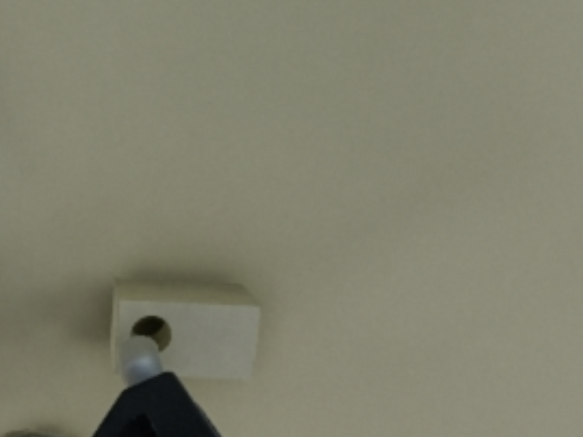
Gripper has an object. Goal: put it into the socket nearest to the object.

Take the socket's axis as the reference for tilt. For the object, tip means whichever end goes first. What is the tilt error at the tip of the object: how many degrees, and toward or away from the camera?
20.3° toward the camera
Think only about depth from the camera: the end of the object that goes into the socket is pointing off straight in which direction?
Toward the camera
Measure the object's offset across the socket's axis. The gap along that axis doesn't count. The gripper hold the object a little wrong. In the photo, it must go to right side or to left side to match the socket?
Right side
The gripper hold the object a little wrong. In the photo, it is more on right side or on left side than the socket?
Left side
